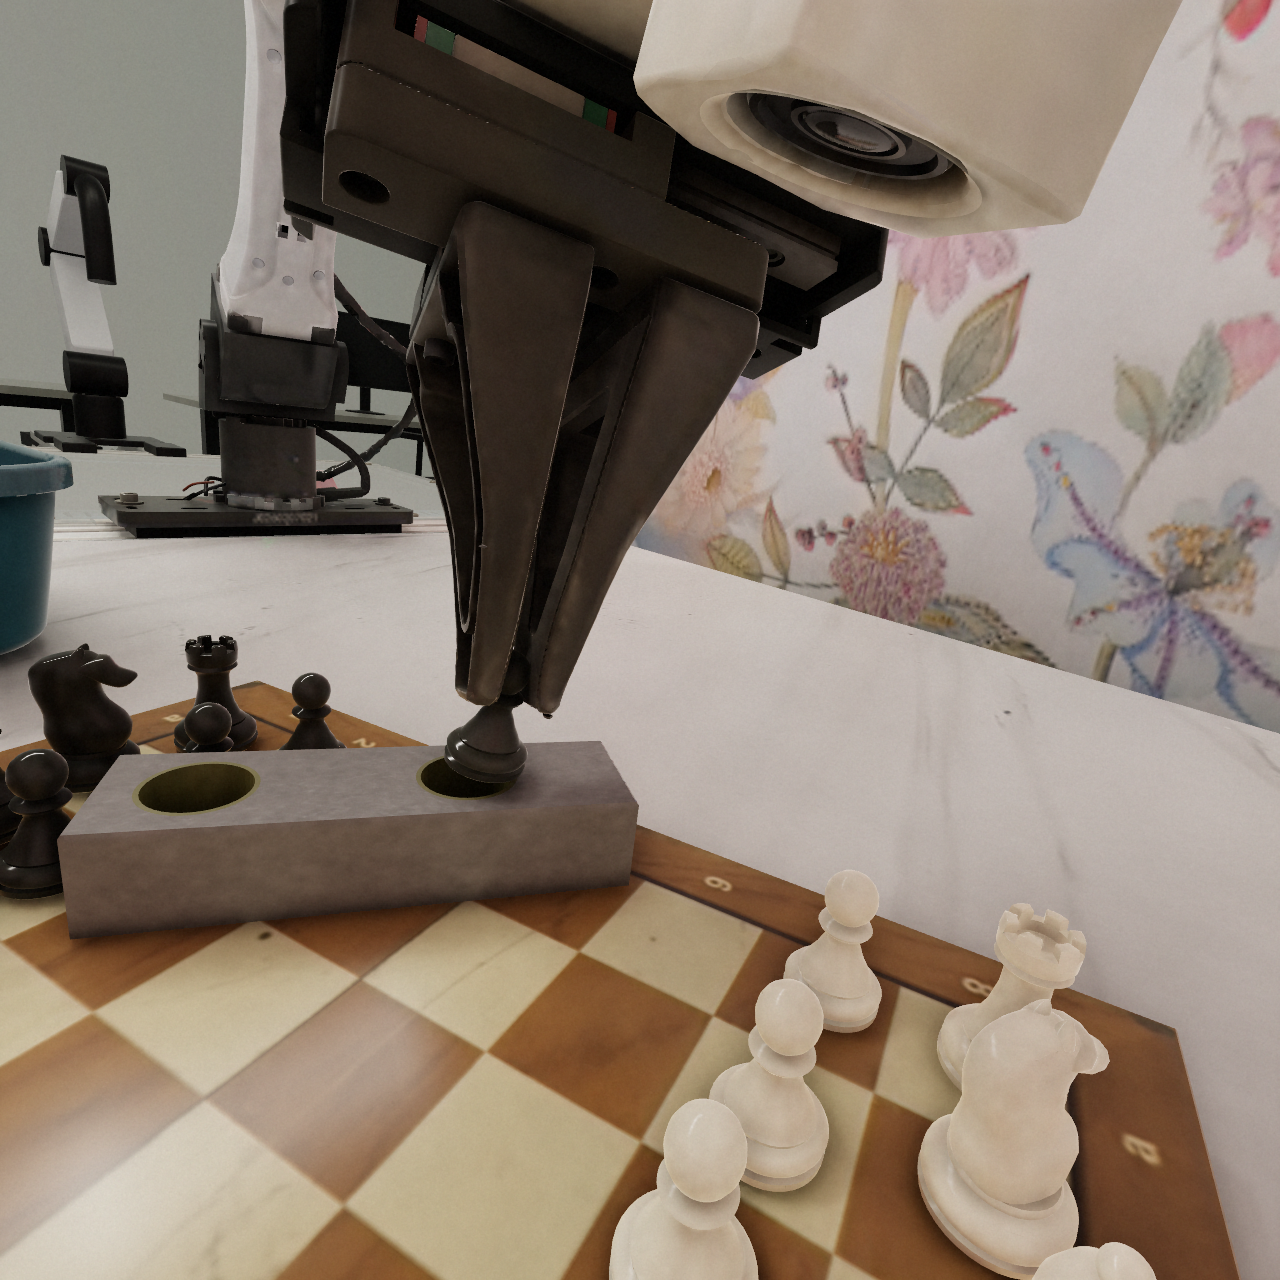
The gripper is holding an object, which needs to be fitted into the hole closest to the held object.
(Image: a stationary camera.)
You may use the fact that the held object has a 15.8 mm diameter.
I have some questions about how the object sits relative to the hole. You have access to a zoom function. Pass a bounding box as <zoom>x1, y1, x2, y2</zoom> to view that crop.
<zoom>370, 590, 640, 860</zoom>
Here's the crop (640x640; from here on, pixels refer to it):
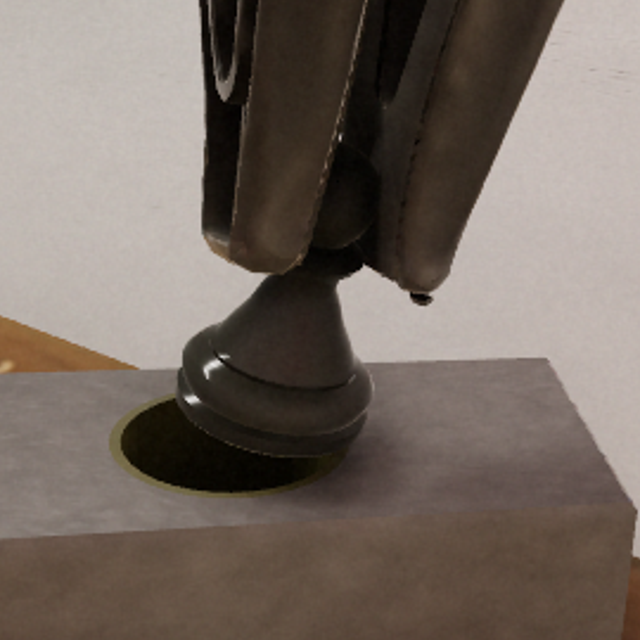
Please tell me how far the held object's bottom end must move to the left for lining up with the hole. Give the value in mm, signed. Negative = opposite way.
+3
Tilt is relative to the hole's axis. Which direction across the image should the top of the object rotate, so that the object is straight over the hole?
Left
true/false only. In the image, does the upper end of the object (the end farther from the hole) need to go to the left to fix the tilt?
true
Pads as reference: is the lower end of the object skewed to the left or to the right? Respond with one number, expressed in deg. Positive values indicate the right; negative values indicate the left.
-1
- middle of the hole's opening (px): (231, 439)
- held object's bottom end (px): (269, 409)
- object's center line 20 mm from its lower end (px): (328, 190)
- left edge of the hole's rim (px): (120, 437)
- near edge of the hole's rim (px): (227, 492)
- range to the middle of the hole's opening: 15.1 cm
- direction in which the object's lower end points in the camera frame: [-0.29, 0.92, 0.27]
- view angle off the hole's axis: 62 degrees
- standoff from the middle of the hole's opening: 3 mm
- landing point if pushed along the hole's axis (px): (267, 441)
